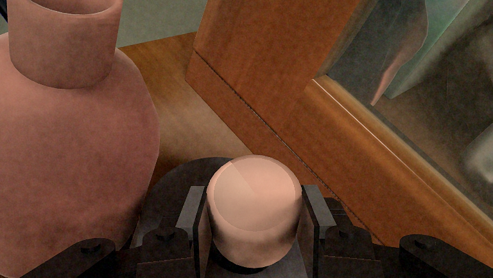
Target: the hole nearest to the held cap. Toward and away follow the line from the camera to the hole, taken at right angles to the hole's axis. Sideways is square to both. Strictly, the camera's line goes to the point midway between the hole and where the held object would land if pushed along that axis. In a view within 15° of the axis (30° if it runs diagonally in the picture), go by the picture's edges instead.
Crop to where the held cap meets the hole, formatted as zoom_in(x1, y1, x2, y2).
zoom_in(160, 78, 360, 278)
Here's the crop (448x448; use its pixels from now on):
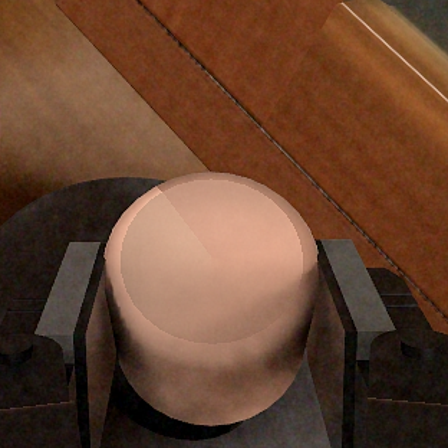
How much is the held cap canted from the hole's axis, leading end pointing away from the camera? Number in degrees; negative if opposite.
18
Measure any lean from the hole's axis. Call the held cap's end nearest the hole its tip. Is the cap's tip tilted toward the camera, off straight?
No.
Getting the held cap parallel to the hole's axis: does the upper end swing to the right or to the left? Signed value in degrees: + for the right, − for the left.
13
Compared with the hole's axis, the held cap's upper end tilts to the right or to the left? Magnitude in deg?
Left, 13 deg
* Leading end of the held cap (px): [210, 329]
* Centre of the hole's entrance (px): [178, 349]
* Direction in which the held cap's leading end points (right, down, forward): [0.01, 0.57, 0.82]
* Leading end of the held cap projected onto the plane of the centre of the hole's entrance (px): [193, 353]
